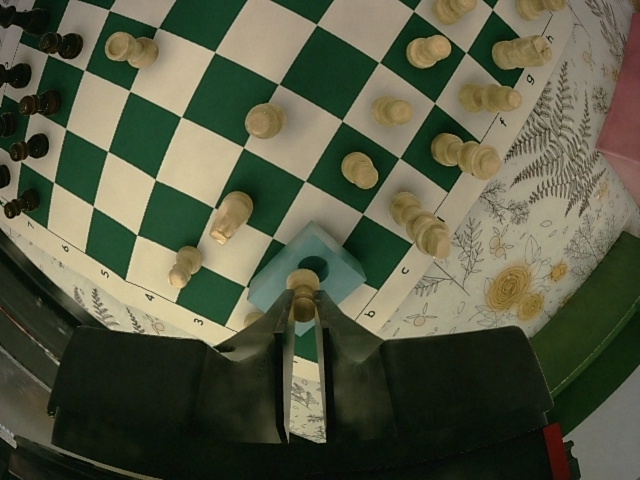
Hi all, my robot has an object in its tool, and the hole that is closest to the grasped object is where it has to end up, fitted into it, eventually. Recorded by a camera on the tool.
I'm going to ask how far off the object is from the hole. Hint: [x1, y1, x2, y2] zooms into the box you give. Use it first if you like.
[260, 240, 370, 350]
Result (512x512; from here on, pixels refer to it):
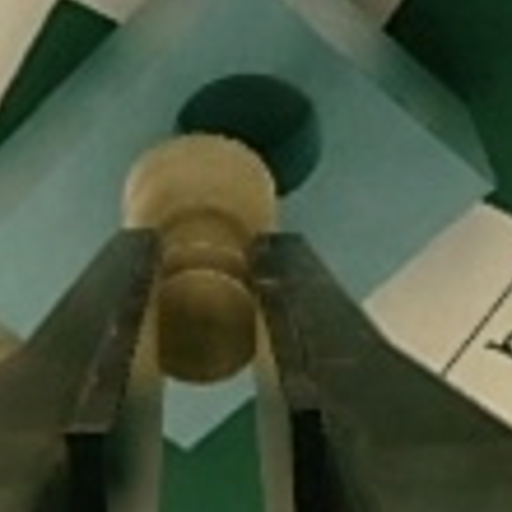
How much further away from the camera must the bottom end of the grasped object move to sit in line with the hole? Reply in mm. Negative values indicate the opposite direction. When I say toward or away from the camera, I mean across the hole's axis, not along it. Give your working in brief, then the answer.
Leading end at (199, 198), hole at (247, 141)
Gap along the axis ≈ 6.9 mm
Pushed straight in, it lands at (198, 166)
Its miss has a component of 21.1 px farther from the camera
Scale that way ≈ 7.7 px/mm
Offset = 21.1 / 7.7 = 2.7 mm
So: -2.7
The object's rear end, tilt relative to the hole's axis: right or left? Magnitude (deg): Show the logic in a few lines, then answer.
Leading end at (199, 198)
20 mm back along its center line: (201, 305)
If it were straight, that would be at (204, 307)
The difference has a component of 3.2 px left
At about 10.36 px/mm, that's 3.2 / 10.36 = 0.3 mm
Its rear end leans asin(0.3 / 20) = 1° that way, so its leading end points right
So: left, 1°
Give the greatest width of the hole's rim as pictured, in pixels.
153 px
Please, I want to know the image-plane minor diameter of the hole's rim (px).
132 px
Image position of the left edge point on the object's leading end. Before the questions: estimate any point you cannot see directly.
(123, 203)
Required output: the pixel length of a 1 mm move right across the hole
9.0
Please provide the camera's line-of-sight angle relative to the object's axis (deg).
31°
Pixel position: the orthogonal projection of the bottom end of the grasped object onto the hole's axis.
(250, 173)
